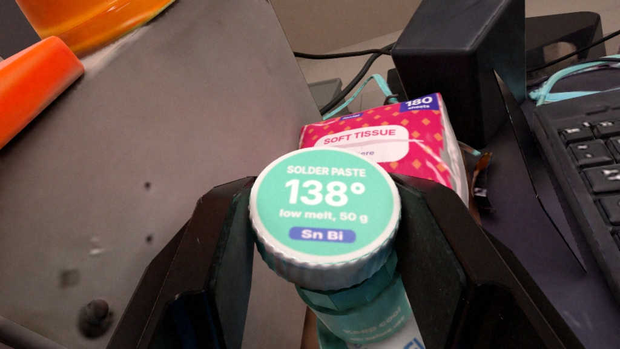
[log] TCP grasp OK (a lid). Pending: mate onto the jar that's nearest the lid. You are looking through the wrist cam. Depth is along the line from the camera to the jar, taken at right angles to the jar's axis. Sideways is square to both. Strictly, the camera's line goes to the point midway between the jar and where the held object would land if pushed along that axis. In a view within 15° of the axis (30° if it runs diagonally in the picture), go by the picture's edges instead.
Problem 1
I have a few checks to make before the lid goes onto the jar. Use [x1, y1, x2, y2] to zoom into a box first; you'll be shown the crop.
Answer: [220, 130, 430, 340]
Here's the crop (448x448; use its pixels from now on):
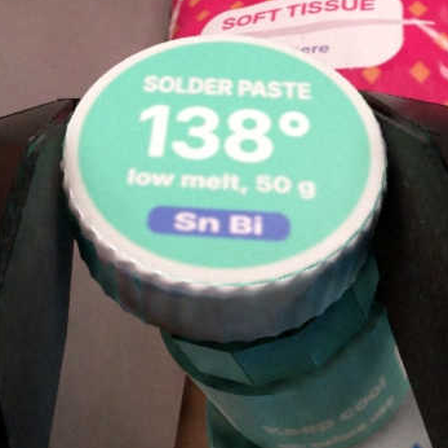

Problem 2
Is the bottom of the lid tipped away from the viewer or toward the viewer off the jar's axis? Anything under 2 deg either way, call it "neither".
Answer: away

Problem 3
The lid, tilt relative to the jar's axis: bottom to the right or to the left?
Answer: left

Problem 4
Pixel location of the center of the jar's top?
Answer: (246, 239)

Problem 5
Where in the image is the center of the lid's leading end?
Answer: (221, 201)

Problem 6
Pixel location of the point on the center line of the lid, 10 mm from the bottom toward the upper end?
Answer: (223, 152)

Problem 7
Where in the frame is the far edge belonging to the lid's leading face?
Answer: (173, 99)

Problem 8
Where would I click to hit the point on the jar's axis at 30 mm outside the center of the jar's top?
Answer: (155, 80)

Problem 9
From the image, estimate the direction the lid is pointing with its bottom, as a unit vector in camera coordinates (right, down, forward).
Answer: [0.01, 0.69, 0.73]

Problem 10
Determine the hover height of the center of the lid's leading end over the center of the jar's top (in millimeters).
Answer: 8.5

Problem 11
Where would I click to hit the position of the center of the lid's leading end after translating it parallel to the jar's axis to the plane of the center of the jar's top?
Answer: (244, 240)
